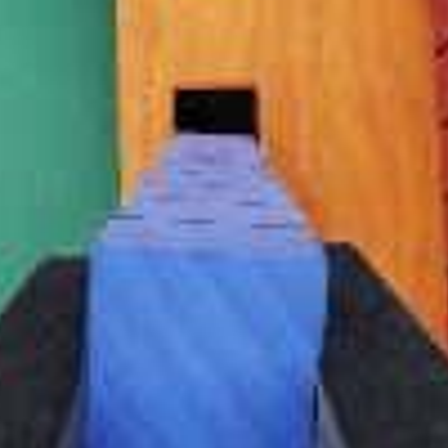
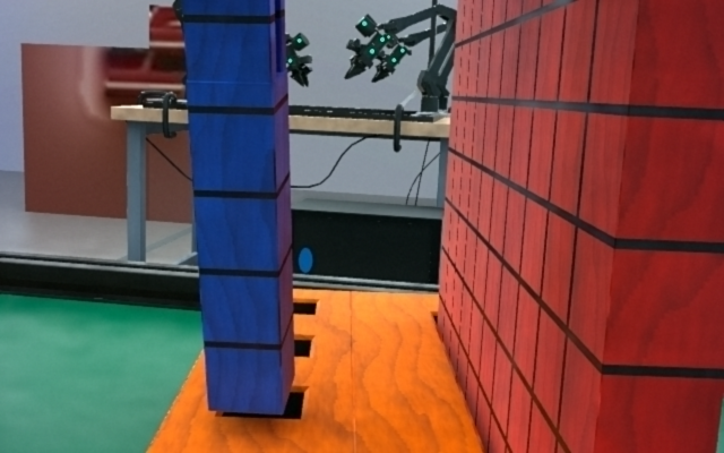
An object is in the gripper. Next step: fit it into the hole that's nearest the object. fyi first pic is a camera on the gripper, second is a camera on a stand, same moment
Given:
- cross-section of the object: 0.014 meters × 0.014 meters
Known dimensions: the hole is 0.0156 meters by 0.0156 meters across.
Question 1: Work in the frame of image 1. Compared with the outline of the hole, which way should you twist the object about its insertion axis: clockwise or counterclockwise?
Twist it counterclockwise.

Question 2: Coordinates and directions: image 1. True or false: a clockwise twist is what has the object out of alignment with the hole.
True

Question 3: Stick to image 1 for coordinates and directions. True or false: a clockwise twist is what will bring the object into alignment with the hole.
False

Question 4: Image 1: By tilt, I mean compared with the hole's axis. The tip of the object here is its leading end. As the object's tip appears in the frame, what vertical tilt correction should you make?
Tip tilted down

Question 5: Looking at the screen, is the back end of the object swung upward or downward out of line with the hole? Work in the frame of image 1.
downward

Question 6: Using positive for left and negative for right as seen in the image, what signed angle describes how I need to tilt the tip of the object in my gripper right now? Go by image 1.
2°

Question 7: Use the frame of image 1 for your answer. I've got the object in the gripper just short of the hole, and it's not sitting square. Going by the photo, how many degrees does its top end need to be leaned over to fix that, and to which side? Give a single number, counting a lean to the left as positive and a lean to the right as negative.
-2°

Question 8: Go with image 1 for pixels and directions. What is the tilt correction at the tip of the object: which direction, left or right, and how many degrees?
Left, 2°

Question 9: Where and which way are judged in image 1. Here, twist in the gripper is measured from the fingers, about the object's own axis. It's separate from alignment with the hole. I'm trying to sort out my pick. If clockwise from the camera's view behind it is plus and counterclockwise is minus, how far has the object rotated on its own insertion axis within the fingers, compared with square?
6°

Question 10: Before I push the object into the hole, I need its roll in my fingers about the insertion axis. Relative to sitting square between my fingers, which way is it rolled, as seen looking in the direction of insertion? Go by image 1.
Clockwise

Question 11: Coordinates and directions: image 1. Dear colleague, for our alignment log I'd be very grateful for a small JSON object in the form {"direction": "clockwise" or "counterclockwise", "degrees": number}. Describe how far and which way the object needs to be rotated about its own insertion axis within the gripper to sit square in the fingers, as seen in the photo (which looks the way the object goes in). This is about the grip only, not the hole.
{"direction": "counterclockwise", "degrees": 6}

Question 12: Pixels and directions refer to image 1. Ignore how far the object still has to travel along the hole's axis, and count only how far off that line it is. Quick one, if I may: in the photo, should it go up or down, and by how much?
Up, 9 mm

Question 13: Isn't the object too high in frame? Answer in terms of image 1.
No

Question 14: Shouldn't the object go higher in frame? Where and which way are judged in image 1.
Yes

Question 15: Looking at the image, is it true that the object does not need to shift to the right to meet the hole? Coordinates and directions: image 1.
No
